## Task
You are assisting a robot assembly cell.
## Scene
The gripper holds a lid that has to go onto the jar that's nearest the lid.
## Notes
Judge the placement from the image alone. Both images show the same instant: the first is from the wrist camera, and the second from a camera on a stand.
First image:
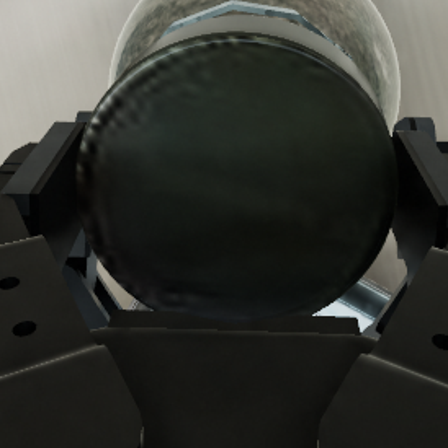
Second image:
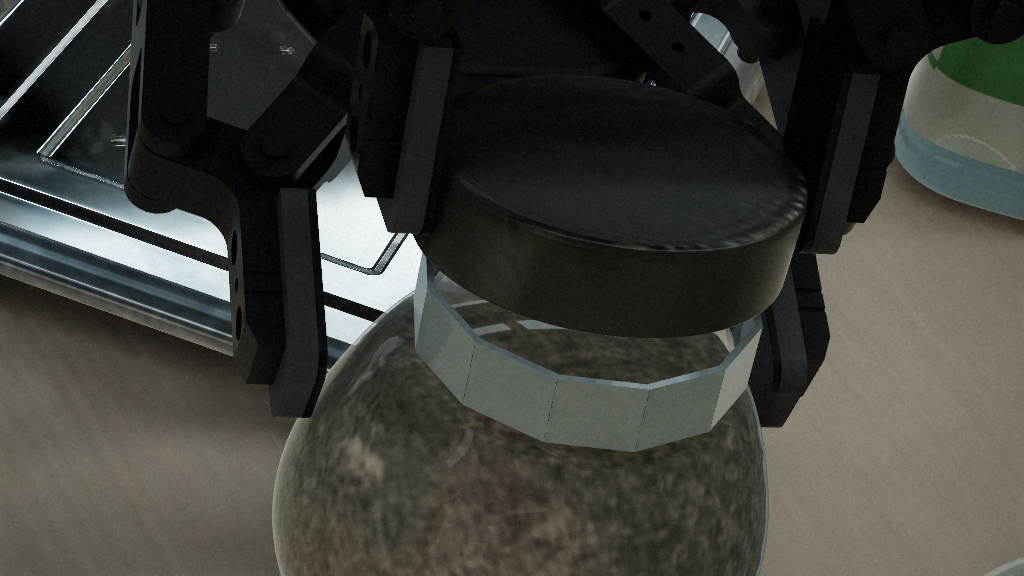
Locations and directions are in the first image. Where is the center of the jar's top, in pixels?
[244, 133]
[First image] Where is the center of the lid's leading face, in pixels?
[242, 156]
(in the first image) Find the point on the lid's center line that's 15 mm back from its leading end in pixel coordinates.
[242, 186]
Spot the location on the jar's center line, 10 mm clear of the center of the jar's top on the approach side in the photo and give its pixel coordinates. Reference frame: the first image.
[245, 144]
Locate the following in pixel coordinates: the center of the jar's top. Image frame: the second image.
[594, 279]
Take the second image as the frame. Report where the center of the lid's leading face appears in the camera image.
[597, 243]
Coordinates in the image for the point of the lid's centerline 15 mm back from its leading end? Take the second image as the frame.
[611, 168]
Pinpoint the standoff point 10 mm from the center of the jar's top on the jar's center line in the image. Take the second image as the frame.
[604, 233]
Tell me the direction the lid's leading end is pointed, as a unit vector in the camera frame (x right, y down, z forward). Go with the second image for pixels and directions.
[-0.16, 0.87, 0.47]
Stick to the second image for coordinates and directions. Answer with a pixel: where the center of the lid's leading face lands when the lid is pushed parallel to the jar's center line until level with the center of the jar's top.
[592, 264]
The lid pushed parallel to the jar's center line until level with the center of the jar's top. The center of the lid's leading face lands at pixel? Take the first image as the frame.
[242, 150]
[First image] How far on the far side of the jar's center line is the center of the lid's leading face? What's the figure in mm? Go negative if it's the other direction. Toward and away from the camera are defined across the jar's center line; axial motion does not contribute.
+4
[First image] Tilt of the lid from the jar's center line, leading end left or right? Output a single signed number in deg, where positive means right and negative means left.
+1
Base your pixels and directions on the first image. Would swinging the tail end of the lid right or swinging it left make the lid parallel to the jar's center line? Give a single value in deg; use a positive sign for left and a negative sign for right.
-1
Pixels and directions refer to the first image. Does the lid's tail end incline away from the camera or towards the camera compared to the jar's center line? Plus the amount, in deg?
away, 8°
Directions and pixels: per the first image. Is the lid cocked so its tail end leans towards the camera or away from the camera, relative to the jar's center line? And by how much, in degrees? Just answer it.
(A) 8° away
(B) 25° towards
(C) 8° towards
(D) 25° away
A
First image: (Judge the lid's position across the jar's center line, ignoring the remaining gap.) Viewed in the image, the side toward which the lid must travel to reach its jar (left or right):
Right
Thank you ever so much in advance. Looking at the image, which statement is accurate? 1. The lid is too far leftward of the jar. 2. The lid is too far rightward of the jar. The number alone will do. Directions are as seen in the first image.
1
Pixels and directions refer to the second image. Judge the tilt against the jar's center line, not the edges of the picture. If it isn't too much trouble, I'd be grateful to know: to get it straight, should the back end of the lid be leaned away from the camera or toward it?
Toward
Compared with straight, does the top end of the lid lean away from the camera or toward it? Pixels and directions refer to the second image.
away
